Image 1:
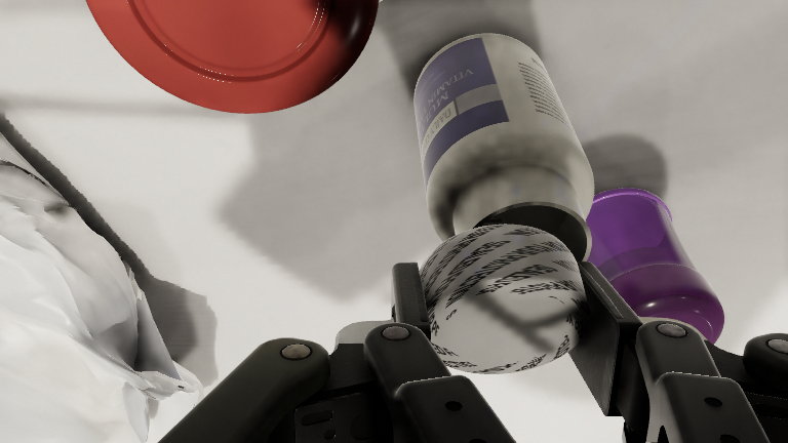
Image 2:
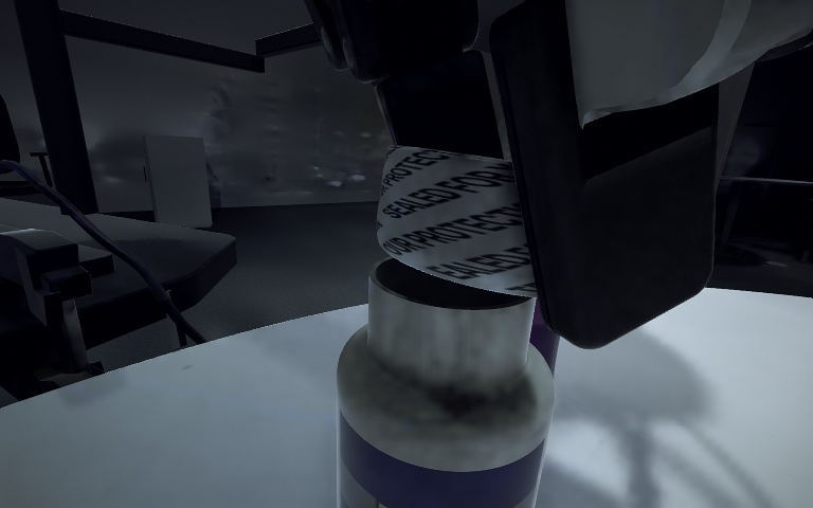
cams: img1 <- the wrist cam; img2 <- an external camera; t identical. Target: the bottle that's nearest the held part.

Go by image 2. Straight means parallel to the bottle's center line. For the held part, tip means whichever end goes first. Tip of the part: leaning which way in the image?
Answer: Left

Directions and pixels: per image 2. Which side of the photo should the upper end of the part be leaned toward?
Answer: The left.

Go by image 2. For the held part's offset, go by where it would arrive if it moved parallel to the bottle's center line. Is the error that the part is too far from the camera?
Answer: No

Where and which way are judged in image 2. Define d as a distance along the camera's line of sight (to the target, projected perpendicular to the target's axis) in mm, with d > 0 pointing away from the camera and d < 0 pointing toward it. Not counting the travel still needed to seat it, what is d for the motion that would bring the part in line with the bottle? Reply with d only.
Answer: 6.7

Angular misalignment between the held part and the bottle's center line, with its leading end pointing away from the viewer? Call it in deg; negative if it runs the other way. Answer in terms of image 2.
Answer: -2

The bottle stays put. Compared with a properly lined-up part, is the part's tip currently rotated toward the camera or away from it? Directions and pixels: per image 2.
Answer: The tip is rotated 2° toward the camera.
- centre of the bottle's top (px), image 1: [525, 252]
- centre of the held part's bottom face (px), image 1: [494, 276]
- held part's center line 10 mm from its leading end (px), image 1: [500, 309]
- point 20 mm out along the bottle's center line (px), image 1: [542, 311]
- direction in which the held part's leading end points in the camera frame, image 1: [-0.03, -0.72, 0.69]
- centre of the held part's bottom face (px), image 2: [484, 255]
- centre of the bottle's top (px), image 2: [451, 274]
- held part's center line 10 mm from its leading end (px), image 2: [496, 200]
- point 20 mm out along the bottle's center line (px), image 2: [460, 174]
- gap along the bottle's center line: 6.5 mm
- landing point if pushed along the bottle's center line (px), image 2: [480, 289]
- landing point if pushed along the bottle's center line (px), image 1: [490, 258]

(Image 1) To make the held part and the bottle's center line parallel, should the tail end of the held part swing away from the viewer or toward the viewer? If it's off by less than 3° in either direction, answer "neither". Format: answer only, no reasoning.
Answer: toward

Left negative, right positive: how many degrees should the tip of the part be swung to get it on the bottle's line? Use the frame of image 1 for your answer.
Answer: -3°

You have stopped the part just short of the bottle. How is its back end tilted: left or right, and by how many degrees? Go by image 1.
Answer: Left, 3°
